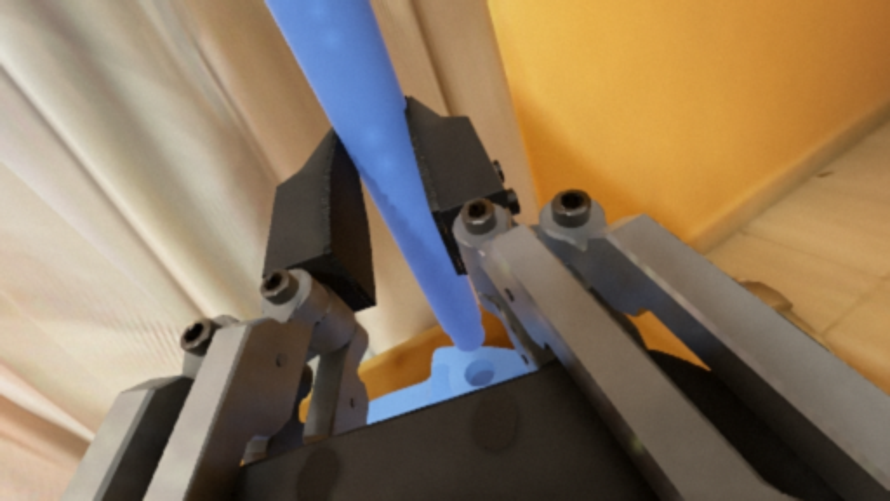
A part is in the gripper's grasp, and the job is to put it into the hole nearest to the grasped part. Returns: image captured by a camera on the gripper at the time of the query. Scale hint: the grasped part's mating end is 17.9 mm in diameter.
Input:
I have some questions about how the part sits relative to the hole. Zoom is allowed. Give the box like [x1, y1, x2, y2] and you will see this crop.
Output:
[380, 210, 590, 420]
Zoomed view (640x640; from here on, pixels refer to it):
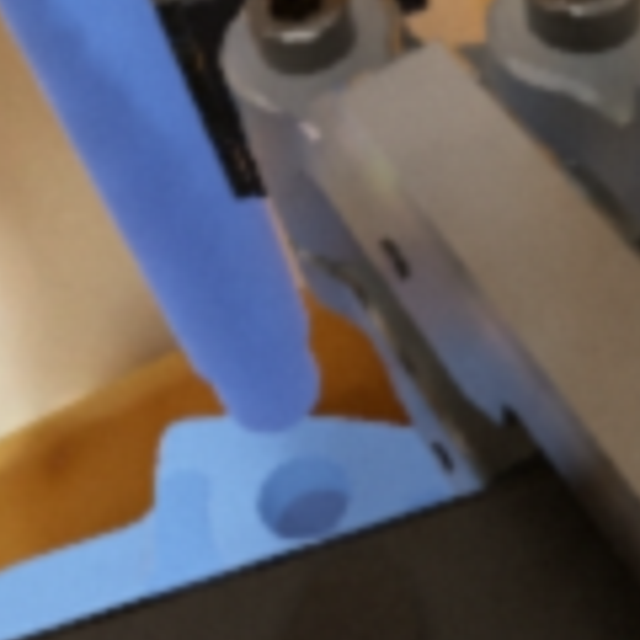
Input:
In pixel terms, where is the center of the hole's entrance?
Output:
(303, 495)
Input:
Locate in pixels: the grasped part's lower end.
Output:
(271, 388)
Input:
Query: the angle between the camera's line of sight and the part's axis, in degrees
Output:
29
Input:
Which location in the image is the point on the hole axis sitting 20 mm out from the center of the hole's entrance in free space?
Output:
(274, 434)
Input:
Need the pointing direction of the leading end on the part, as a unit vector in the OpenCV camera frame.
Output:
[0.26, 0.64, 0.72]
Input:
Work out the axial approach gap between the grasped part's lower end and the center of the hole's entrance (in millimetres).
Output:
30.9
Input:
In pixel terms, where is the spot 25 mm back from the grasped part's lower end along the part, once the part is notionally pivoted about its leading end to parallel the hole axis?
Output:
(229, 295)
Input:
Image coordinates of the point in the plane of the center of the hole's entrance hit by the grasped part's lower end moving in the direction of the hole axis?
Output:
(316, 487)
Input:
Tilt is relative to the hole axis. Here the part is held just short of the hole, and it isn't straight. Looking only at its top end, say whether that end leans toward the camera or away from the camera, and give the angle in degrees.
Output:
Toward the camera, 12°
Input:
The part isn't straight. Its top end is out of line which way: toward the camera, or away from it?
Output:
toward
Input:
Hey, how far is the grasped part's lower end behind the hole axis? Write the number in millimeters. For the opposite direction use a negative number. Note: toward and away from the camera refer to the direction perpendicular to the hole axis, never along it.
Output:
0.5
